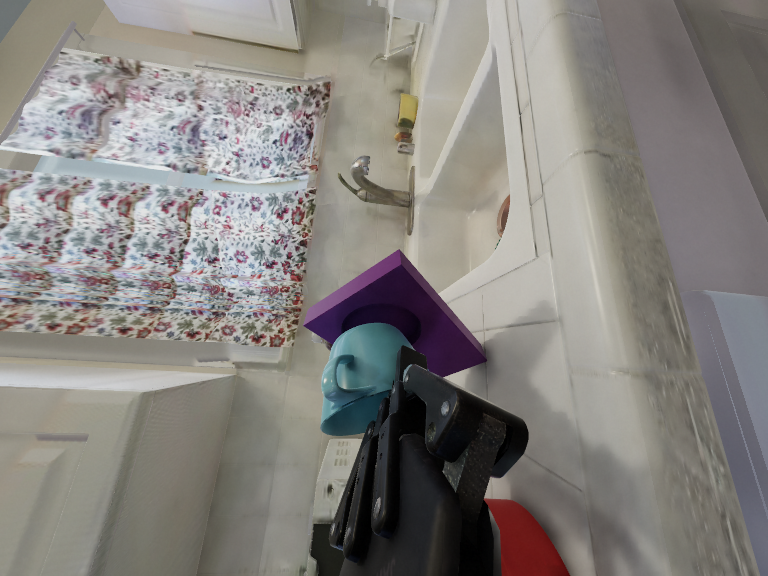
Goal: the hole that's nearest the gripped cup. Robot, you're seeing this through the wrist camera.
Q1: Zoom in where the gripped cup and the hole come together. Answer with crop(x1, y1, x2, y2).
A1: crop(280, 270, 500, 490)
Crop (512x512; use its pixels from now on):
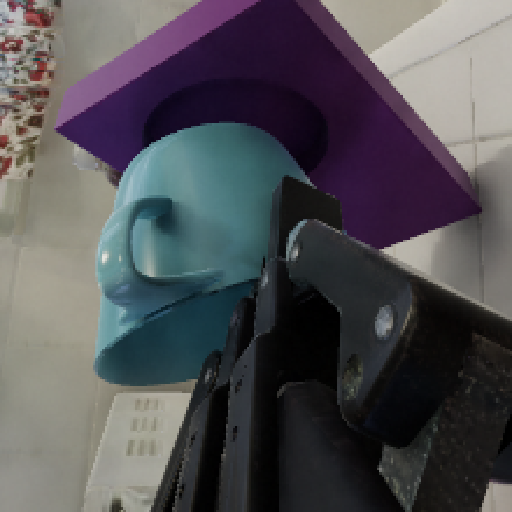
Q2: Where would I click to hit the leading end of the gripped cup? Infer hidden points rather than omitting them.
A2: (201, 166)
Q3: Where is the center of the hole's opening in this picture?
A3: (236, 143)
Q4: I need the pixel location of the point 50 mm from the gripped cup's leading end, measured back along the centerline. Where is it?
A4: (231, 288)
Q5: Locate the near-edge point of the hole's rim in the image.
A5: (239, 76)
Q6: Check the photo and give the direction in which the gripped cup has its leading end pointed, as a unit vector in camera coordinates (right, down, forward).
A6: [-0.26, -0.72, 0.65]
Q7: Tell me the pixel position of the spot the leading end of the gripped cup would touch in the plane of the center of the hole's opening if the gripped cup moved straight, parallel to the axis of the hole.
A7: (202, 144)
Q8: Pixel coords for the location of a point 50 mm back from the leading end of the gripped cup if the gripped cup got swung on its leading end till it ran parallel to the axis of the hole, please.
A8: (196, 286)
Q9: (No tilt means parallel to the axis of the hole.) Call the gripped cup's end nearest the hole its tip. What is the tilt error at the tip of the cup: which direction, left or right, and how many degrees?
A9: Left, 14°
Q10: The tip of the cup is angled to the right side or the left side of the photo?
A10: It is angled to the left side.
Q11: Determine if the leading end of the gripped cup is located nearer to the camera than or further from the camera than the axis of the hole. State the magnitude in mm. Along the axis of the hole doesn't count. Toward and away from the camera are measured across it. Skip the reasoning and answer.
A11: further, 1.0 mm
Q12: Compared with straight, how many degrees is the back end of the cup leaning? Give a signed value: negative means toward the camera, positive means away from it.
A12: +7°
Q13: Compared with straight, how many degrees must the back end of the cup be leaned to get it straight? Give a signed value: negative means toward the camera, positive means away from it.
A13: -7°
